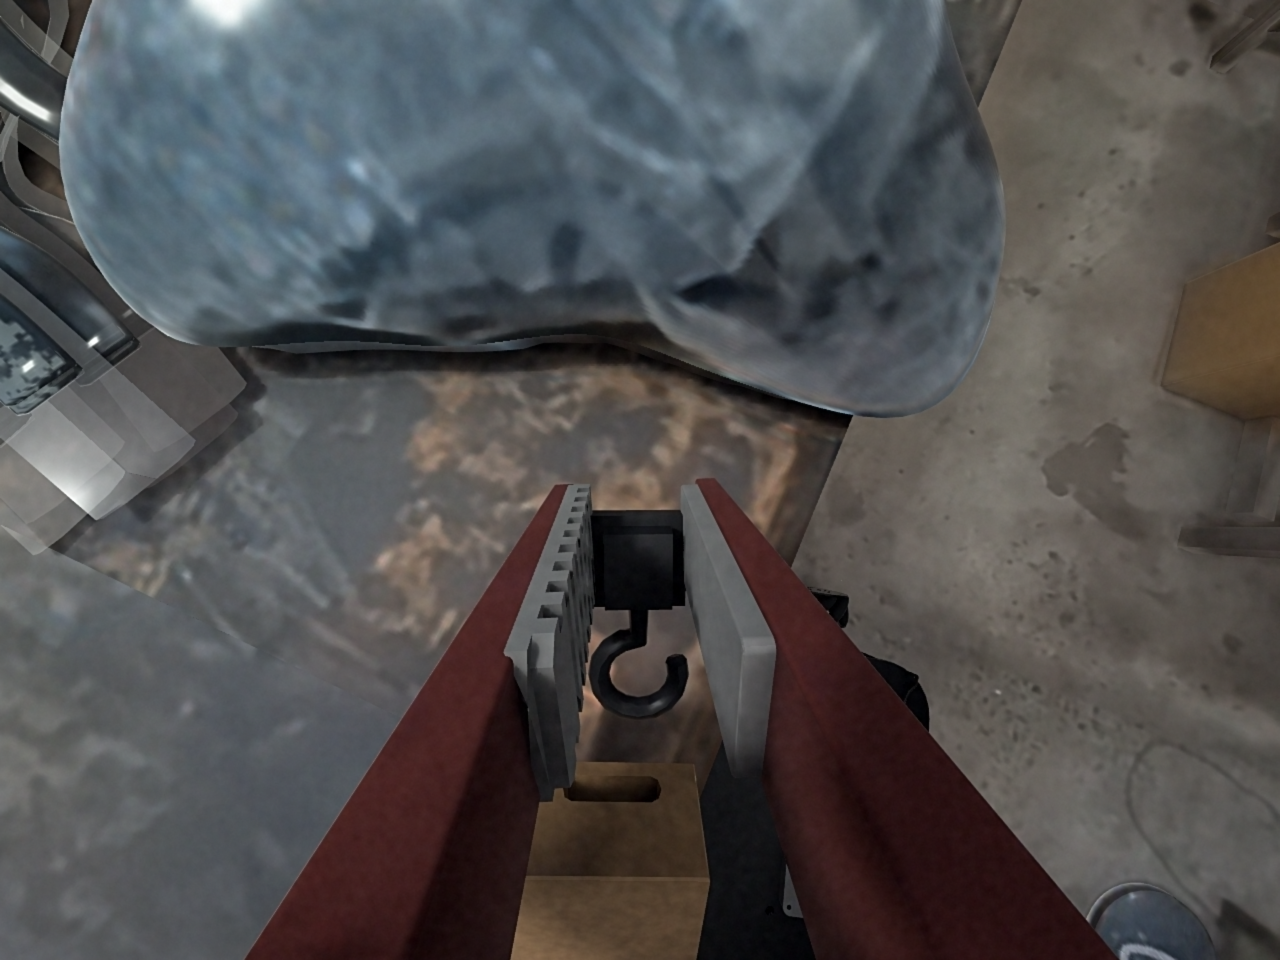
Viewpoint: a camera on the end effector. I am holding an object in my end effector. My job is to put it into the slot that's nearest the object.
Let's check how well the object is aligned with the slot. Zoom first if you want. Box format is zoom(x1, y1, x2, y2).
zoom(450, 380, 900, 830)
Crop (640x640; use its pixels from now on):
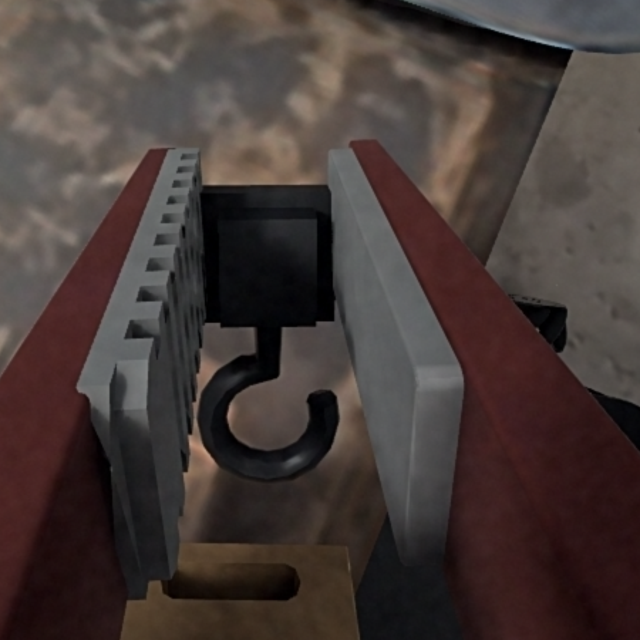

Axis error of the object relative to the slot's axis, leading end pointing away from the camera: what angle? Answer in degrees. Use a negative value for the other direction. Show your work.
If it were straight, the object would be seen about 38° from end-on
It's seen about 48° from end-on
Its back end leans 48 - 38 = 10° further from the camera, so its leading end points nearer to the camera
Answer: -10

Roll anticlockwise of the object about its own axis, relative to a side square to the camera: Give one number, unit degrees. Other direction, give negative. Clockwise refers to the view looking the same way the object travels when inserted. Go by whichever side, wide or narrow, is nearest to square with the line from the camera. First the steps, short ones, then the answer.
Across its leading end, its midline runs from (234, 480) to (302, 479)
Square to the camera, that would run from (234, 480) to (302, 480)
So it's rolled about 1° anticlockwise
Answer: +1

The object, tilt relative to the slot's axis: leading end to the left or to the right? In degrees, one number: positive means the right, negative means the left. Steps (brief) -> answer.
Leading end at (268, 480)
30 mm back along its center line: (267, 285)
If it were straight, that would be at (277, 307)
The difference has a component of 9.6 px to the left
At about 7.67 px/mm, that's 9.6 / 7.67 = 1.3 mm
Its back end leans asin(1.3 / 30) = 2° that way, so its leading end points to the right
Answer: +2

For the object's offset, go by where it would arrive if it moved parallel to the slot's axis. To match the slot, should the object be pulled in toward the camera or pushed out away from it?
Pulled in
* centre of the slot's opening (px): (230, 580)
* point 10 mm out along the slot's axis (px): (231, 535)
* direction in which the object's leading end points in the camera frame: [0.00, 0.99, 0.17]
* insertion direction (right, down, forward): [-0.04, 0.94, 0.34]
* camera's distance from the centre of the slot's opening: 10.5 cm
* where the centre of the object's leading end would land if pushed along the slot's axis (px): (264, 560)
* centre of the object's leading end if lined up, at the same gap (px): (232, 499)
